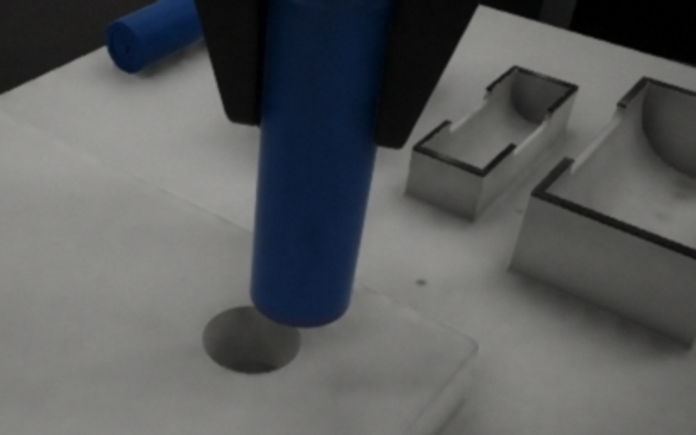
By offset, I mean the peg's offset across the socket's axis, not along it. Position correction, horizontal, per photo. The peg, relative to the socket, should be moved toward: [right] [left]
Left

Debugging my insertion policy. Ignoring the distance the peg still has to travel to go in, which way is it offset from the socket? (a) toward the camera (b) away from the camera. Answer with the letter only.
a
